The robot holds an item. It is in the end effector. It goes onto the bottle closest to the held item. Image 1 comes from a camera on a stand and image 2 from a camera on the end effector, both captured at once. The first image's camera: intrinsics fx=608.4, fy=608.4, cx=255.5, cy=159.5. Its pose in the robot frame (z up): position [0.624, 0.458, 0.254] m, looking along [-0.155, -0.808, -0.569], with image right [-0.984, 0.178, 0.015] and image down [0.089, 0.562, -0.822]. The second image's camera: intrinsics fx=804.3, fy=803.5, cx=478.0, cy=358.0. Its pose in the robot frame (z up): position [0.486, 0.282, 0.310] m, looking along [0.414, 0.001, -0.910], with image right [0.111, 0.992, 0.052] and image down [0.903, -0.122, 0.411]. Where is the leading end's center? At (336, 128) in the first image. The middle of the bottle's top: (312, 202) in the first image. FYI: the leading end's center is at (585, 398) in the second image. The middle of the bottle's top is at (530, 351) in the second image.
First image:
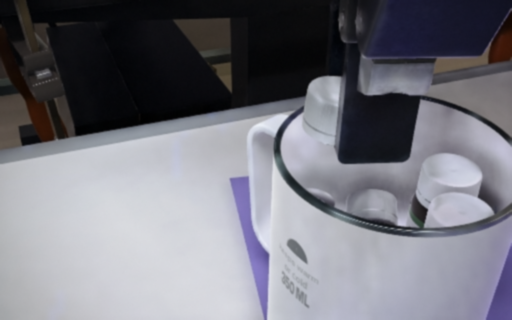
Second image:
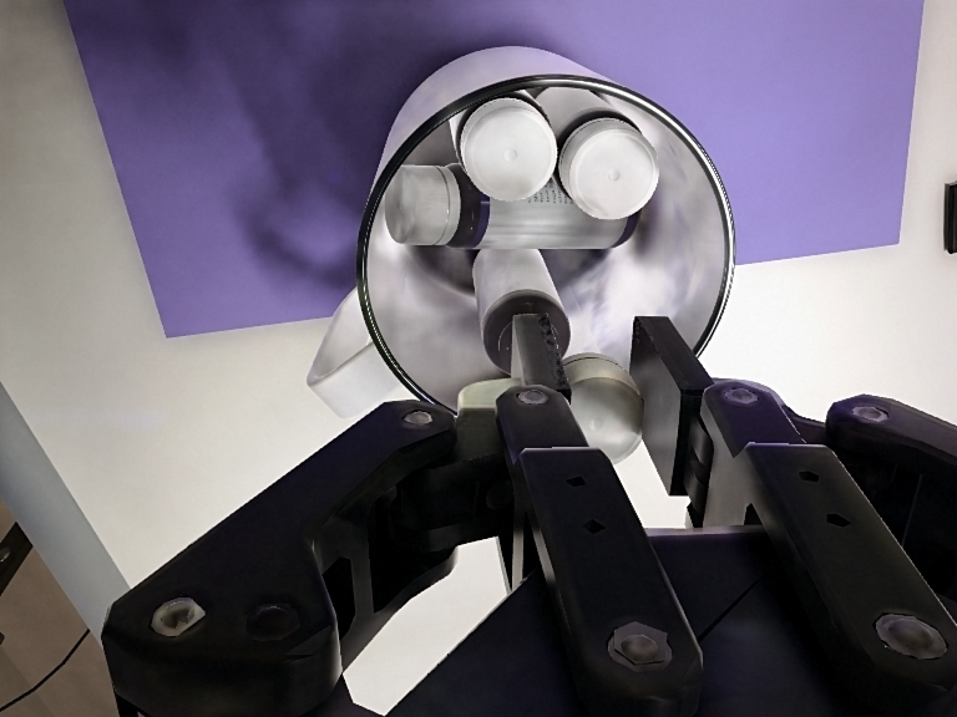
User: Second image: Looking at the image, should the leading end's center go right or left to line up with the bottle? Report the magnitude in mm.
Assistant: 9 mm left

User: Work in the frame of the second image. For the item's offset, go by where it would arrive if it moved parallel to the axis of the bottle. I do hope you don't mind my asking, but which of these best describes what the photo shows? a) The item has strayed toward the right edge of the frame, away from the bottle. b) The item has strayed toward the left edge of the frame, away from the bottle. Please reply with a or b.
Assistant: a

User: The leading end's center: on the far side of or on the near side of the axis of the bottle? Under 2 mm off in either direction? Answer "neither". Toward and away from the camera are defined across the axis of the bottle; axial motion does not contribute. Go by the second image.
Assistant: neither
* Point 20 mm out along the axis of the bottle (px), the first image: (316, 155)
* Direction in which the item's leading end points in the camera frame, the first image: [-0.08, 0.83, 0.56]
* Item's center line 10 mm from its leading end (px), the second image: (593, 417)
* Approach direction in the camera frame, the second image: [-0.05, -0.41, 0.91]
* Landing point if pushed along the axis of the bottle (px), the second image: (562, 336)
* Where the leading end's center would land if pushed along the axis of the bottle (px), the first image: (327, 216)

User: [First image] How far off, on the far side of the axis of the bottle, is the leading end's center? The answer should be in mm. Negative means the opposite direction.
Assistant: -7

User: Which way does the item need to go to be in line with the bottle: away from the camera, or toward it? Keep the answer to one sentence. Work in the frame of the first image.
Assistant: It needs to go away from the camera.
